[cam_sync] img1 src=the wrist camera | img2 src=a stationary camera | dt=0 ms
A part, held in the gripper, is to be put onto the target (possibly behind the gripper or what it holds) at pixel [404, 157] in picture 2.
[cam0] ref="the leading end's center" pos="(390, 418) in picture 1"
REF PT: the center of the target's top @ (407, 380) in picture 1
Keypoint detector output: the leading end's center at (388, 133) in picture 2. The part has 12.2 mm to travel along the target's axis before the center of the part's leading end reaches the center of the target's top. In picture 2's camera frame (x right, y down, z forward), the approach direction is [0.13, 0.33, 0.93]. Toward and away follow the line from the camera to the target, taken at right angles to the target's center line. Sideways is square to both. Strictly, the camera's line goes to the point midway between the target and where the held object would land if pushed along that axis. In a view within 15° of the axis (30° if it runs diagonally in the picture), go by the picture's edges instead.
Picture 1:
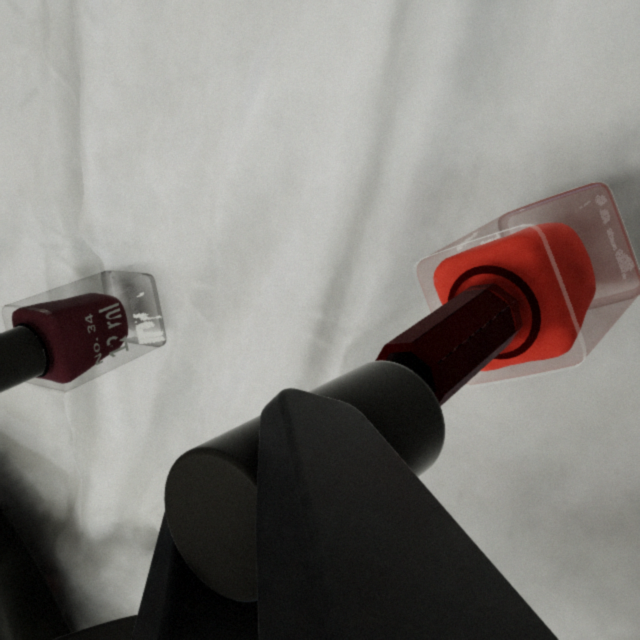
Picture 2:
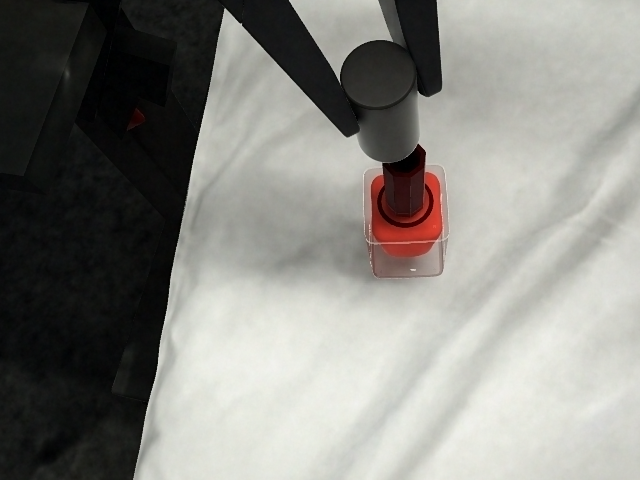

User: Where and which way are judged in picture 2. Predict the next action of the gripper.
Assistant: Swing the part's rear end 2° right and 6° away from the camera, pivoting on its leading end. Move the part 3.9 mm right and 1.5 mm toward the camera. Then push it straight on.
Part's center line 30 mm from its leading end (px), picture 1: (248, 508)
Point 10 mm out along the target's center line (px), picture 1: (373, 406)
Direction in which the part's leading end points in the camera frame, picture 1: [0.58, -0.22, 0.78]
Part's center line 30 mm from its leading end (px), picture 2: (379, 82)
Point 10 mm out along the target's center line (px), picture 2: (403, 141)
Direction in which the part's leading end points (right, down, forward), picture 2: [0.17, 0.23, 0.96]
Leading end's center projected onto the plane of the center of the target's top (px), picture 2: (390, 154)
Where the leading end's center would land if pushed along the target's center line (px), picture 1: (432, 384)

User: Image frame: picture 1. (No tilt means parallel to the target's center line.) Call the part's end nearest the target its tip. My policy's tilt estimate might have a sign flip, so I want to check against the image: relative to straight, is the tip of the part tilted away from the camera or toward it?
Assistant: The tip is tilted away from the camera.

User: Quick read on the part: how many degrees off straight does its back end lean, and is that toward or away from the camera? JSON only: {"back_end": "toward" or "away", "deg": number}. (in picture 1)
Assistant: {"back_end": "toward", "deg": 4}

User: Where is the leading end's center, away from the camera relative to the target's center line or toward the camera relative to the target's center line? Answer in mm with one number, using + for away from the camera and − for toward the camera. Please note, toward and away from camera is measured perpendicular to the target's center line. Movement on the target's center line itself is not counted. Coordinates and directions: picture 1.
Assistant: -3.0

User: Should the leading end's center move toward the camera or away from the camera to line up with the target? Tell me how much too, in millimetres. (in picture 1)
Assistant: Away, 3.0 mm
